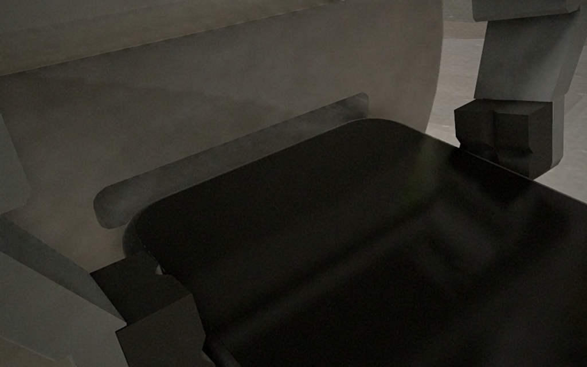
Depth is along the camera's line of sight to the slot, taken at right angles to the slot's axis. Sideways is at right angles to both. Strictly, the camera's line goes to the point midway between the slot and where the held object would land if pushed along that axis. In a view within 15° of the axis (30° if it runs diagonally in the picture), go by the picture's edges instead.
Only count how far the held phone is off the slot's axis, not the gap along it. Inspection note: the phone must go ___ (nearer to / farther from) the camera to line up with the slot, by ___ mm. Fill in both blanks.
Nearer to, 2 mm
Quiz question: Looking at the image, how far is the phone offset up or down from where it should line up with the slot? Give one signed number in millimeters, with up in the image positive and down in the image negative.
-3 mm
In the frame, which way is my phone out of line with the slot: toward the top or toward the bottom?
bottom
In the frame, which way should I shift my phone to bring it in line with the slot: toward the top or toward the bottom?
top
